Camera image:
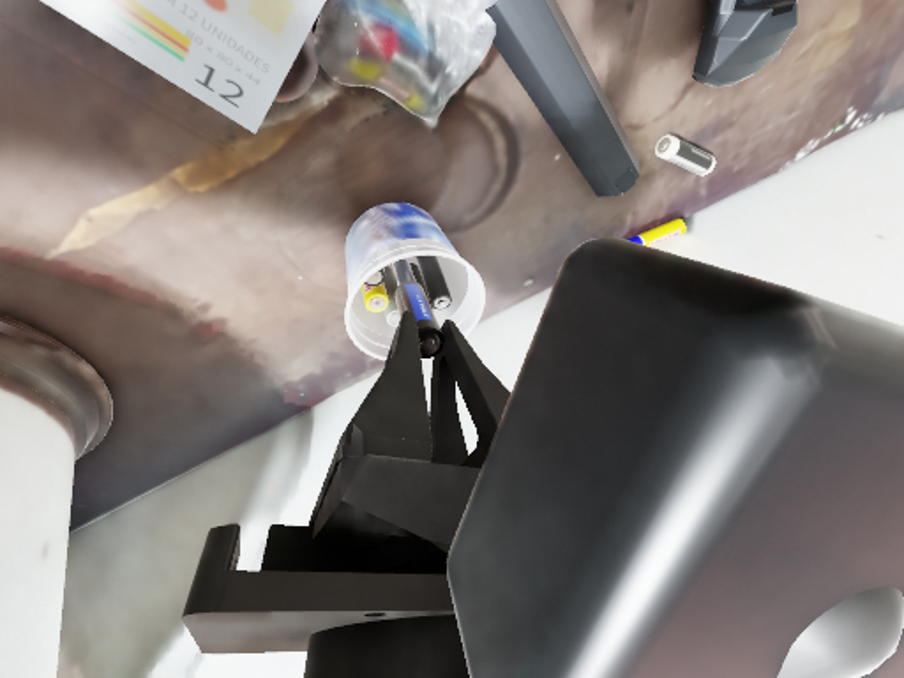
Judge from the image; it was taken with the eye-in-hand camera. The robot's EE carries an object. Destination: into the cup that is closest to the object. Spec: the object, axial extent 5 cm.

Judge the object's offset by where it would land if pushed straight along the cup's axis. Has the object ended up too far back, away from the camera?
No
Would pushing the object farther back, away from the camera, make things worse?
No
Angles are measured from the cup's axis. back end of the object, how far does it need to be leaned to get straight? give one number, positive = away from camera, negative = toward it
+16°
